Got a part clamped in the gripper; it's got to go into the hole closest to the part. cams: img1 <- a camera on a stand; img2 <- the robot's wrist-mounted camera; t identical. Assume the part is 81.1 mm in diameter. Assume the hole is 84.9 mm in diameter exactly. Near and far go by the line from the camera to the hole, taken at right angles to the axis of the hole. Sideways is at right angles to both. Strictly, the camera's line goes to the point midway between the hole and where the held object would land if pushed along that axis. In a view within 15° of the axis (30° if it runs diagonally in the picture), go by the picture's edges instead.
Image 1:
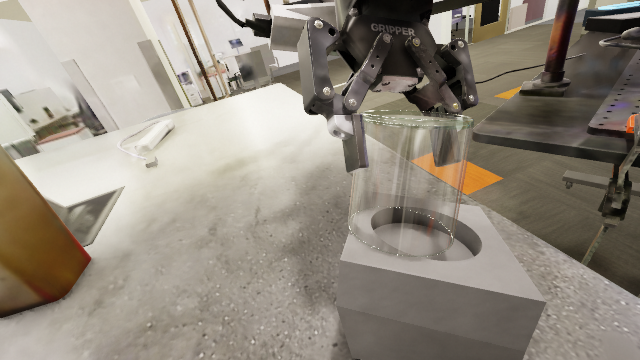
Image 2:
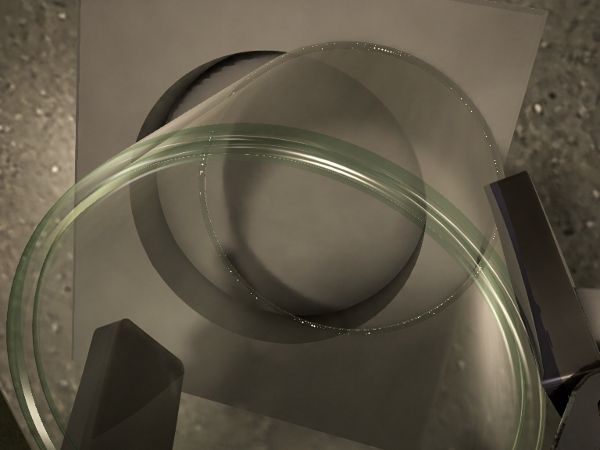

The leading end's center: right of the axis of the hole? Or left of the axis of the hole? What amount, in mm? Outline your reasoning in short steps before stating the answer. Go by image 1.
Leading end at (398, 228), hole at (423, 228)
Gap along the axis ≈ 0.7 mm
Pushed straight in, it lands at (397, 229)
Its miss has a component of 24.8 px left
Scale that way ≈ 1.31 px/mm
Offset = 24.8 / 1.31 = 18.9 mm
So: left, 18.9 mm
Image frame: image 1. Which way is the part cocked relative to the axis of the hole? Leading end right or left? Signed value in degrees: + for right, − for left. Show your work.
Leading end at (398, 228)
50 mm back along its center line: (406, 169)
If it were straight, that would be at (408, 169)
The difference has a component of 1.7 px left
At about 1.4 px/mm, that's 1.7 / 1.4 = 1.2 mm
Its tail end leans asin(1.2 / 50) = 1° that way, so its leading end points right
So: 1
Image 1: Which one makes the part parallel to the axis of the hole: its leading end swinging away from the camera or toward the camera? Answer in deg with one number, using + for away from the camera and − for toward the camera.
0
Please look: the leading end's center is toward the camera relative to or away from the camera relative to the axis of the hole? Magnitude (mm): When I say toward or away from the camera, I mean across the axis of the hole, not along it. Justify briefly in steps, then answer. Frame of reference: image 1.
Image 1: leading end at (398, 228), hole at (423, 228)
Image 2: leading end at (345, 198), hole at (269, 209)
Let g be the gap along the axis, d the offset away from image 1's camera, and s the offset to the right in image 1
s ≈ -18.9 mm
In image 1 it looks -4.5 mm out along the axis: 0.89 g + 0.45 d + 0.02 s = -4.5
In image 2 it looks -15.2 mm out along the axis: 0.41 g + 0.84 d + 0.35 s = -15.2
Solving: g = 0.7 mm, d = -10.6 mm
So: toward, 10.6 mm
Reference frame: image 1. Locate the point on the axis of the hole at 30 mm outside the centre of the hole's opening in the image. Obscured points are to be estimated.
(430, 195)
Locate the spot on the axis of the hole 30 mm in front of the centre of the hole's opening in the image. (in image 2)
(235, 249)
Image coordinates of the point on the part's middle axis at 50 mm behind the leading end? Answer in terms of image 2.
(308, 279)
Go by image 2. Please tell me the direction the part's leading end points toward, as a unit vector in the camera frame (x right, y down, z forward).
[0.21, -0.35, 0.91]
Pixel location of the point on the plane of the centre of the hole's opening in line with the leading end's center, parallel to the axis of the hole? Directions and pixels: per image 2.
(345, 198)
